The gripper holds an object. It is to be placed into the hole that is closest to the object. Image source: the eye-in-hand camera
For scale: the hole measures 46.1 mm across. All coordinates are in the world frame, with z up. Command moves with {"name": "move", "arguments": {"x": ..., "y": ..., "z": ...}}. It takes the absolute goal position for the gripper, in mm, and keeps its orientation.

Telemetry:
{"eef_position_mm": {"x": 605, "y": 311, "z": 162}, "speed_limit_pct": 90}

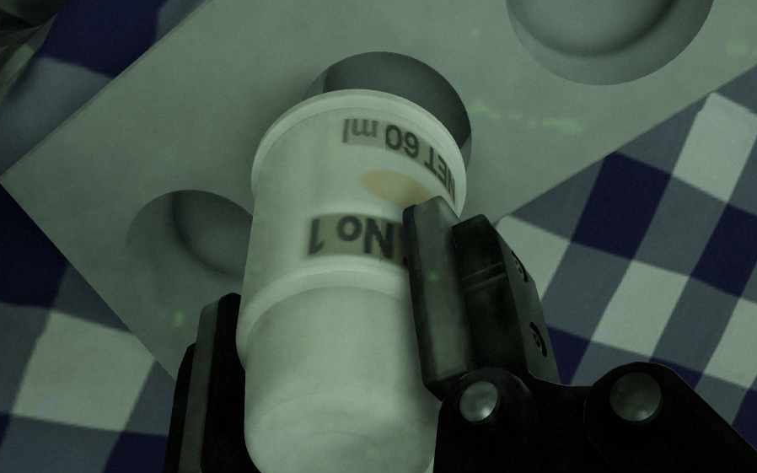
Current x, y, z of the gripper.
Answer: {"x": 605, "y": 311, "z": 162}
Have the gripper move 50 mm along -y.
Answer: {"name": "move", "arguments": {"x": 605, "y": 261, "z": 162}}
